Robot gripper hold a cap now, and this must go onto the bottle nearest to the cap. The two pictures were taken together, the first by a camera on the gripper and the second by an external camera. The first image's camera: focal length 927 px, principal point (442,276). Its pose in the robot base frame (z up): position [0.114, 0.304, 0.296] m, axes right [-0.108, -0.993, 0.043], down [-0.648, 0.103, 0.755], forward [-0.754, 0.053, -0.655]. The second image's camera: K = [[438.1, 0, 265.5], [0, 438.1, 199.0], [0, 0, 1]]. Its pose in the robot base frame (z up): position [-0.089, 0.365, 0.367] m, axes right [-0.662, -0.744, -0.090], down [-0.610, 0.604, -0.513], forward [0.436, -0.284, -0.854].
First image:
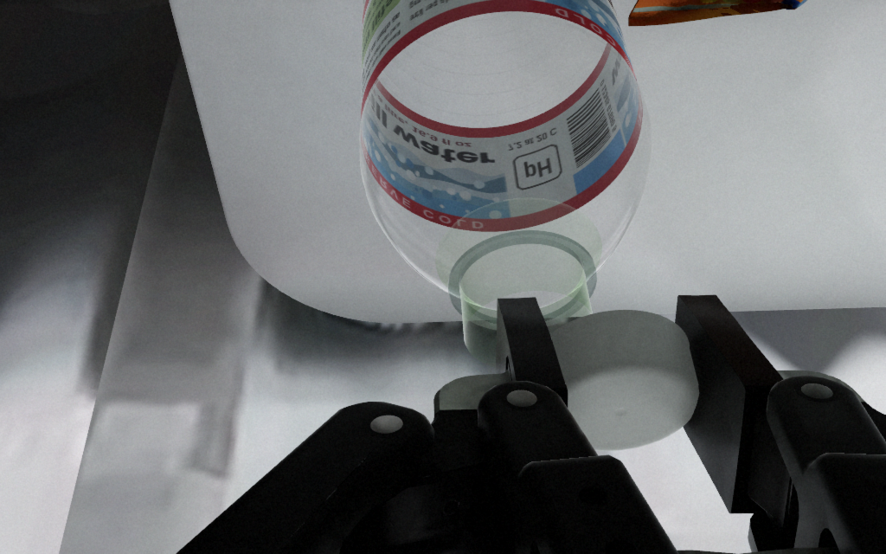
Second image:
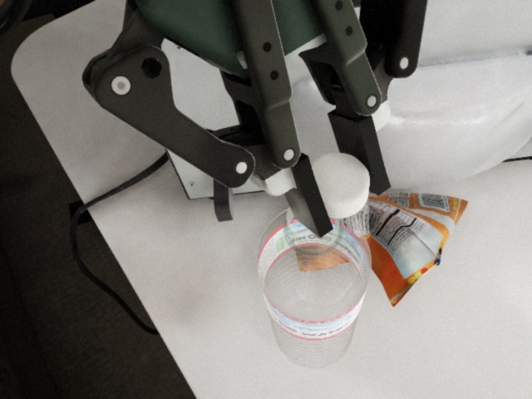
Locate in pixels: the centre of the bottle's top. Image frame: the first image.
(522,287)
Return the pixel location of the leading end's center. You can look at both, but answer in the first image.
(610,359)
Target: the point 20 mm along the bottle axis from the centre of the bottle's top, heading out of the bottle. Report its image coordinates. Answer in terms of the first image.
(534,373)
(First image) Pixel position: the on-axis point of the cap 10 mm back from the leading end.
(619,406)
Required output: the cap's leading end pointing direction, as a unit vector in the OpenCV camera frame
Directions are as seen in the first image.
[-0.03, -0.75, 0.66]
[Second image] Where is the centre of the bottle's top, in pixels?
(312,227)
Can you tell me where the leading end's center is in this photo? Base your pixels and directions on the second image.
(336,191)
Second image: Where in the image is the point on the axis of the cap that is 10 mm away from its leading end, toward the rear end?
(337,178)
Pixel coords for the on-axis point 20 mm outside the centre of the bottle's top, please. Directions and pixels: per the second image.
(313,206)
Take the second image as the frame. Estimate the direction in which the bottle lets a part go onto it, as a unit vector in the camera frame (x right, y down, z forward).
[0.09, 0.51, 0.85]
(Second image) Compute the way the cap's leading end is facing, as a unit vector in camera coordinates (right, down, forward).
[0.10, 0.51, 0.85]
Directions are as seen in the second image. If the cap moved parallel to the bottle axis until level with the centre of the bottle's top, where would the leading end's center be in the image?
(334,210)
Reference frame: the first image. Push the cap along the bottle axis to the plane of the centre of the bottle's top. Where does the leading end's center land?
(595,282)
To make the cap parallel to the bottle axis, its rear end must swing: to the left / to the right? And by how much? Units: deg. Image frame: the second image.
Right, 1 degree
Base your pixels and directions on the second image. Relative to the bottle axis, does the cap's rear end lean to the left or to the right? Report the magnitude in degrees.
Left, 1 degree
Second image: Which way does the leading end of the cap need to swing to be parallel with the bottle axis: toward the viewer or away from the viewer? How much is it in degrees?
0 degrees
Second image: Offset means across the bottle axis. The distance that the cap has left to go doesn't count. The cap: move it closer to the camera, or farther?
Closer
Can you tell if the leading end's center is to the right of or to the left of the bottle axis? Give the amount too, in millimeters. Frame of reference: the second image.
Right, 9.9 mm
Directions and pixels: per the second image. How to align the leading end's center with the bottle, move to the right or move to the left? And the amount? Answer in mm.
Left, 9.9 mm
